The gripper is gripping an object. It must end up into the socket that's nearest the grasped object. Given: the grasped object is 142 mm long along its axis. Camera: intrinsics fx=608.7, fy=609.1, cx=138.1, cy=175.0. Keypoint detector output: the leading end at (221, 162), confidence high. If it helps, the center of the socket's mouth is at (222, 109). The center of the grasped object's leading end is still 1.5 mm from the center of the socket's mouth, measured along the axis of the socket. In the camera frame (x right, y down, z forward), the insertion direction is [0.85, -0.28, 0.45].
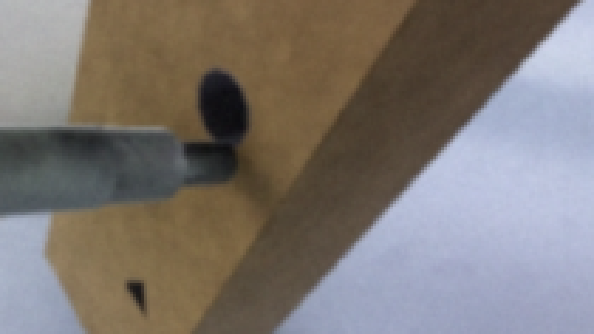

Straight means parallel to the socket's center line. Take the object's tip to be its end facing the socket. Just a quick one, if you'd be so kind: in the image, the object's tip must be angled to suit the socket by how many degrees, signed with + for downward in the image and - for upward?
-13°

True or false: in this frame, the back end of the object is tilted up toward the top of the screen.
True

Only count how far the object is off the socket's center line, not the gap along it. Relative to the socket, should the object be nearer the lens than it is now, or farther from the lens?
Nearer

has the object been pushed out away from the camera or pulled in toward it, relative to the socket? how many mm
pushed out away from the camera, 1.8 mm

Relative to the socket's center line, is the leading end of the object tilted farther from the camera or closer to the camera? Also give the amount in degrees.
Farther, 11°

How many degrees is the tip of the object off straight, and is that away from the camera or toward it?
11°, away from the camera

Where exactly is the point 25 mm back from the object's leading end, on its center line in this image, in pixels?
(59, 167)

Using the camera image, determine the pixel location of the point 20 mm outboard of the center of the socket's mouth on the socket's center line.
(90, 147)

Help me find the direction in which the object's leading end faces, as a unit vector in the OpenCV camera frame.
[0.80, -0.03, 0.60]

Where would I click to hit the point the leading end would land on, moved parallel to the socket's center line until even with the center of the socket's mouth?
(230, 159)

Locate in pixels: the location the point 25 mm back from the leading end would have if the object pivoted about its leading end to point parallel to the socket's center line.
(54, 220)

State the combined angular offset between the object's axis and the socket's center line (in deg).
17°
